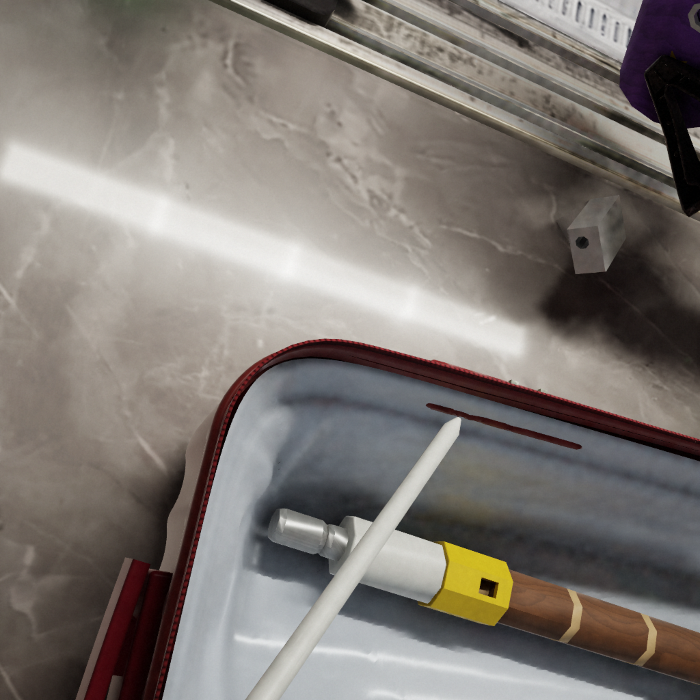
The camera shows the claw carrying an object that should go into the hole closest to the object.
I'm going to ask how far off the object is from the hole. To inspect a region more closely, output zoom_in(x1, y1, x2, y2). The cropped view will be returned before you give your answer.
zoom_in(380, 180, 700, 500)
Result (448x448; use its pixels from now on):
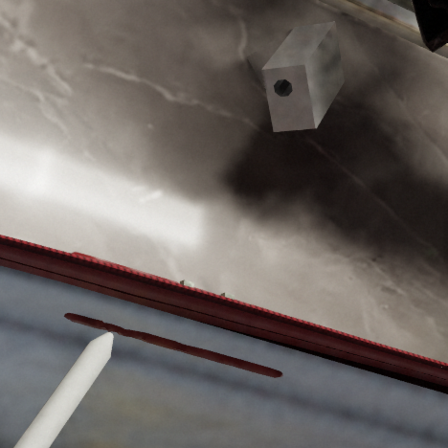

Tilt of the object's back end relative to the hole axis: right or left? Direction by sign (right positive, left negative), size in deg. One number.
1

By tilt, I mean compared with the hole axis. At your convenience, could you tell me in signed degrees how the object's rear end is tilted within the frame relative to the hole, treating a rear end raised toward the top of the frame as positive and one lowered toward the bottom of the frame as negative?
+2°

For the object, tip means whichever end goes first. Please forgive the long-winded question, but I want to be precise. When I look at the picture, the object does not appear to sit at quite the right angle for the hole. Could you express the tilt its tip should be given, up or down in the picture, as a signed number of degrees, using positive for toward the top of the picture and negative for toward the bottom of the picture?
+2°

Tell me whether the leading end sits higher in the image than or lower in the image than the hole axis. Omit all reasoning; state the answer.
Higher

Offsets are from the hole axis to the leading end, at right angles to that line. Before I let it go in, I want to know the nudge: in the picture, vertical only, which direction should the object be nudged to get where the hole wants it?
Down

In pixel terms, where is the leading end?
(109,335)

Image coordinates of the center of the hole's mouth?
(283,88)

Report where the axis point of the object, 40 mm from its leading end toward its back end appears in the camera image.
(43,429)

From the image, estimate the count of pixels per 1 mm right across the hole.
2.7

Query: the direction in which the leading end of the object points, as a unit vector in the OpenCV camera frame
[0.47, -0.45, 0.76]

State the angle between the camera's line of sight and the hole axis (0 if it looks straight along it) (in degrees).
25 degrees

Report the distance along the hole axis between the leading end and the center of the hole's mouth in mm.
183.5 mm

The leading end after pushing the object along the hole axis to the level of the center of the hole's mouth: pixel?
(293,75)
